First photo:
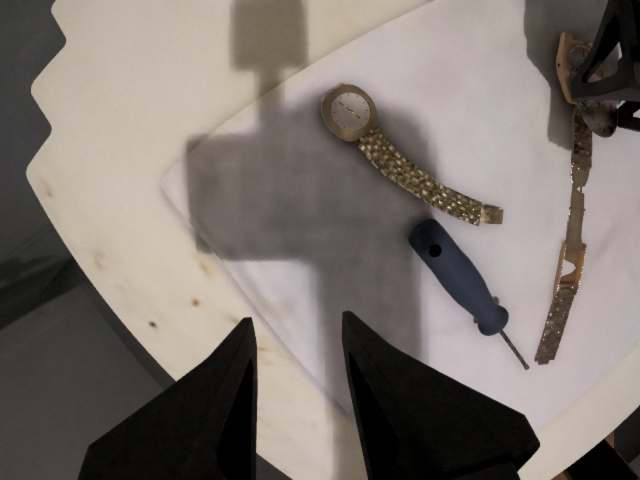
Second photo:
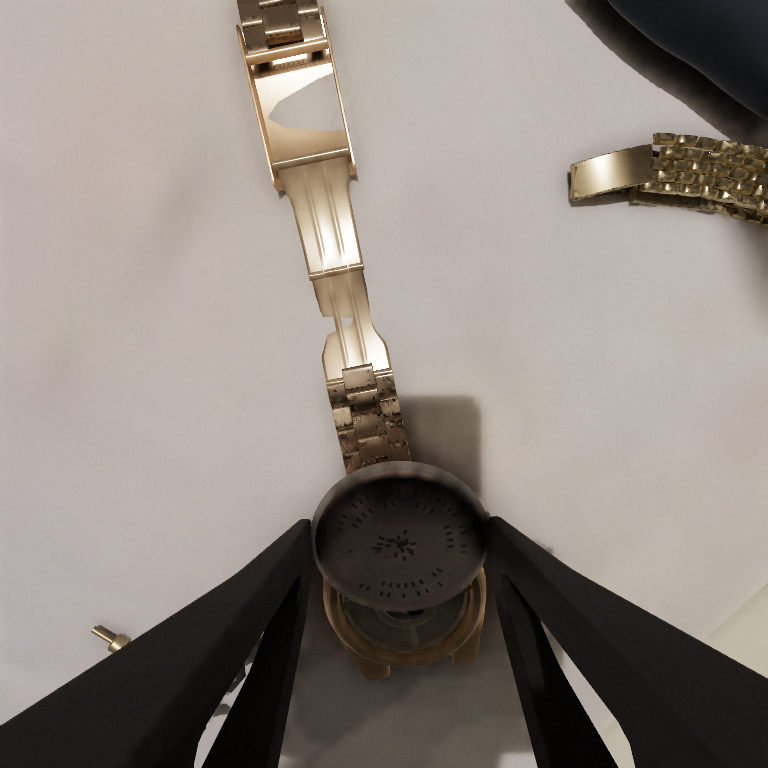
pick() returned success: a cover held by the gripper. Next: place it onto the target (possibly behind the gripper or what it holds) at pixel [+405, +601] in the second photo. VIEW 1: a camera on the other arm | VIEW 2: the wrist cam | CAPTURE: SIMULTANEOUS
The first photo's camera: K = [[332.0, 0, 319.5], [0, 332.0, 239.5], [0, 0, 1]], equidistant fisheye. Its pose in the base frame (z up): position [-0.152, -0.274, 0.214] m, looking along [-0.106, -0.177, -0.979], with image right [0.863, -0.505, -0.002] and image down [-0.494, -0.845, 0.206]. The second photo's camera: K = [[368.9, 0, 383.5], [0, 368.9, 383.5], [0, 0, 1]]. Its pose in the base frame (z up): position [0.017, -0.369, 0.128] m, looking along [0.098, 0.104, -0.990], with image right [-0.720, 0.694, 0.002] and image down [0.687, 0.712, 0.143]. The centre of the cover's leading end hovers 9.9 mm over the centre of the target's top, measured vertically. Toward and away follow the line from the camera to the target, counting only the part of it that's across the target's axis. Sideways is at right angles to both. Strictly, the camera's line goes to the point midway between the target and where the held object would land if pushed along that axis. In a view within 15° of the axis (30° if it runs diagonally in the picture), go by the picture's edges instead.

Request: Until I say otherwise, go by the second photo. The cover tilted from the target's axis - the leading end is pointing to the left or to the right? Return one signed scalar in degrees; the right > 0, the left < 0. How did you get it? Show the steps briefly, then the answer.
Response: Leading end at (399, 539)
10 mm back along its center line: (400, 565)
If it were straight, that would be at (401, 560)
The difference has a component of 0.9 px to the left
At about 3.73 px/mm, that's 0.9 / 3.73 = 0.2 mm
Its back end leans asin(0.2 / 10) = 1° that way, so its leading end points to the right
=> 1
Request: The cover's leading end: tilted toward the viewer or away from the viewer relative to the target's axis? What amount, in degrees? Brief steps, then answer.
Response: Leading end at (399, 539)
10 mm back along its center line: (400, 565)
If it were straight, that would be at (401, 560)
The difference has a component of 5.6 px away from the viewer
At about 3.43 px/mm, that's 5.6 / 3.43 = 1.6 mm
Its back end leans asin(1.6 / 10) = 9° that way, so its leading end points toward the viewer
=> 9° toward
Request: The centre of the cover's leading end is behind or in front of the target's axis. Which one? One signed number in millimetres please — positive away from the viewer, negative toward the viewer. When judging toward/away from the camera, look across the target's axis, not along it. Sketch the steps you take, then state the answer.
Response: The second photo: leading end at (399, 539), target at (405, 601)
The first photo: leading end at (596, 103), target at (588, 72)
Let g be the gap along the axis, d the offset away from the second photo's camera, and s the offset to the right in the second photo
s ≈ -0.2 mm
In the second photo it looks -15.7 mm out along the axis: 0.63 g + 0.78 d = -15.7
In the first photo it looks 23.7 mm across the axis (down is positive): -0.84 d - 0.54 s = 23.7
Solving: g = 9.9 mm, d = -28.1 mm
=> -28.1
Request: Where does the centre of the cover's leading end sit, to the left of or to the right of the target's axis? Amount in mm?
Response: 0.2 mm left
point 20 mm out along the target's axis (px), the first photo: (605, 67)
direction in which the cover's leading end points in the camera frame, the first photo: [-0.05, -0.05, 1.00]
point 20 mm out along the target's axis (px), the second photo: (409, 653)
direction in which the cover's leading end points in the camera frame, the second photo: [0.01, -0.30, 0.95]
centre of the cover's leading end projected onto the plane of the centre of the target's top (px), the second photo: (398, 522)
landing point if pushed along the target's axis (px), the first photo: (588, 105)
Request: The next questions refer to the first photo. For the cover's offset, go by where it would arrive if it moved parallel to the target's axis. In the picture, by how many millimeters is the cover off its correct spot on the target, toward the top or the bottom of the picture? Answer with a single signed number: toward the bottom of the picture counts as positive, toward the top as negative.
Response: +24.5 mm
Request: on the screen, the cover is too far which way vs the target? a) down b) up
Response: a
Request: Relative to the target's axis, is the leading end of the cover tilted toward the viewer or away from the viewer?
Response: toward
